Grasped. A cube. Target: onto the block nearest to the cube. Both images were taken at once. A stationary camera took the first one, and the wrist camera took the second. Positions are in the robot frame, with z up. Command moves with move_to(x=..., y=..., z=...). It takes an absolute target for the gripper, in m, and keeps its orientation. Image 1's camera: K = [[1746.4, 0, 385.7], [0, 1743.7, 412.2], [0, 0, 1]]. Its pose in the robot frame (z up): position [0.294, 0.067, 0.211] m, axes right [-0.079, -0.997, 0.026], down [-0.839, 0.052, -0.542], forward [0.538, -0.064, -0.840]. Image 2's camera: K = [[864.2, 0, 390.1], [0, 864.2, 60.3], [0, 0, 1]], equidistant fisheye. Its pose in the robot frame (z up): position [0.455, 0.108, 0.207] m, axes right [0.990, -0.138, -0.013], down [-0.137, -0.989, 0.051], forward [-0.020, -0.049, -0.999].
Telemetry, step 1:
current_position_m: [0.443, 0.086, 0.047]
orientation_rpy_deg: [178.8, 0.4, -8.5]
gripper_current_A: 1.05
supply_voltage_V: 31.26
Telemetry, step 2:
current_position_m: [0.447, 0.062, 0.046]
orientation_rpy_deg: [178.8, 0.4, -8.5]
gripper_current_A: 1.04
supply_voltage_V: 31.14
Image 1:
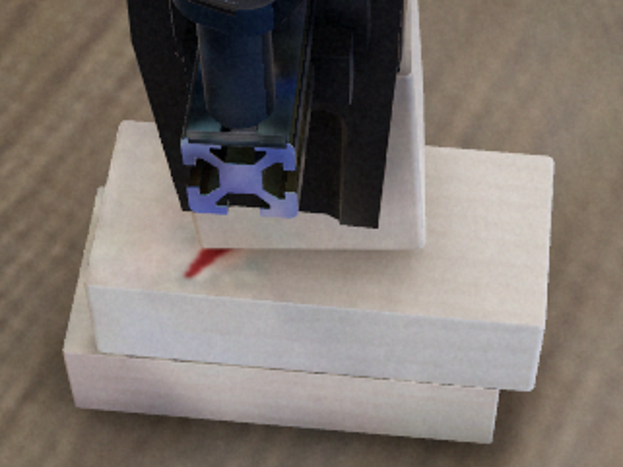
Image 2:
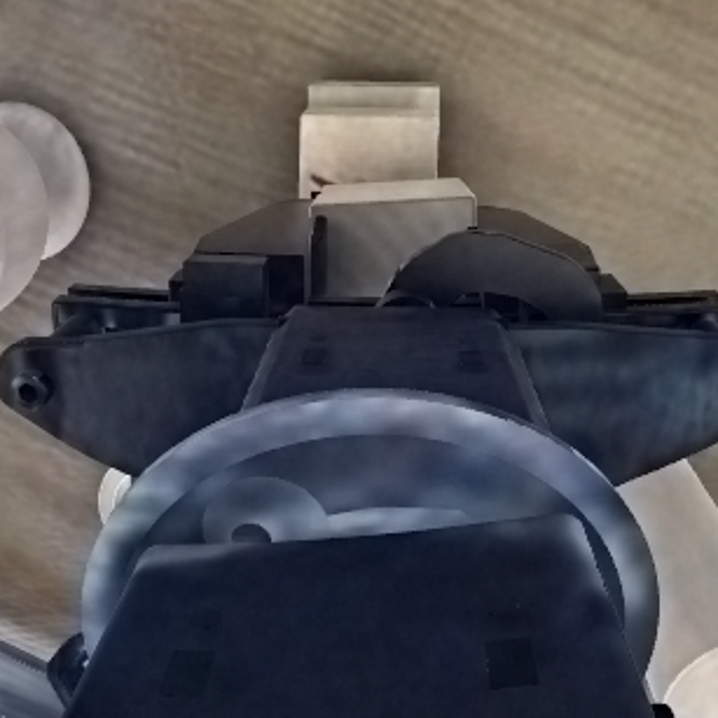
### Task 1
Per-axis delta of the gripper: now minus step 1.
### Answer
[0.004, -0.024, -0.001]
